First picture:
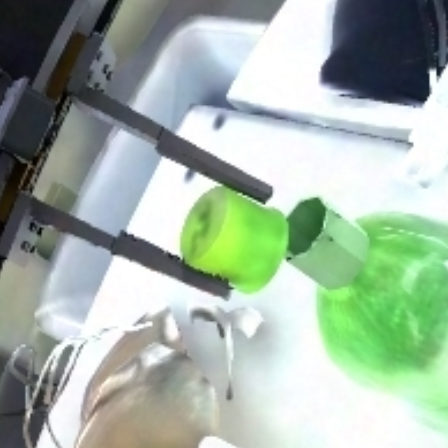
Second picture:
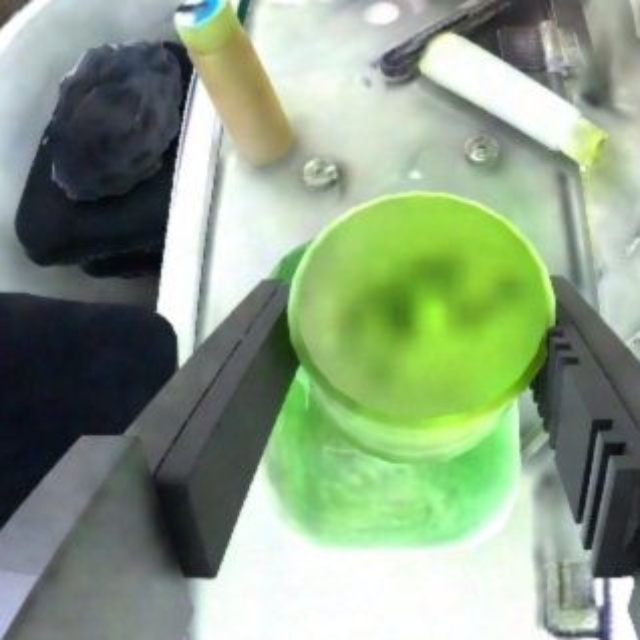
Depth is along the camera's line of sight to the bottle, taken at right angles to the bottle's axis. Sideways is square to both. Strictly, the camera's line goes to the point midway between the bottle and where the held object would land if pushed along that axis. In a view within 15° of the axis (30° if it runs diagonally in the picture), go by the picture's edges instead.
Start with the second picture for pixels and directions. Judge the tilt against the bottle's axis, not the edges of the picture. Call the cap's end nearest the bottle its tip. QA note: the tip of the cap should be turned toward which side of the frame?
Right
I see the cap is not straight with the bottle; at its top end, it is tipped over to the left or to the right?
It is tipped to the right.
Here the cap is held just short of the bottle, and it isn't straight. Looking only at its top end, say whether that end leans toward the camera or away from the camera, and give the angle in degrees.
Toward the camera, 2.5°
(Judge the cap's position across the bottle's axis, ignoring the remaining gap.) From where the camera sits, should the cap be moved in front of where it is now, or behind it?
behind
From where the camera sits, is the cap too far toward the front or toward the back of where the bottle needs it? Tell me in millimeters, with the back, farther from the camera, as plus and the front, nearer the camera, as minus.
-20 mm
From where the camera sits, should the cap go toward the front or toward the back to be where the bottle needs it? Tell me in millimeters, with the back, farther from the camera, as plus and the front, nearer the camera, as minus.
+20 mm
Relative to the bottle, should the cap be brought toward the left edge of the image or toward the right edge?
It should be brought toward the left edge.
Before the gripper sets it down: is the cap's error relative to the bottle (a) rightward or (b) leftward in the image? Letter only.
a
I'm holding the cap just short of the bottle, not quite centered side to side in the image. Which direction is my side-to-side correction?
Leftward.
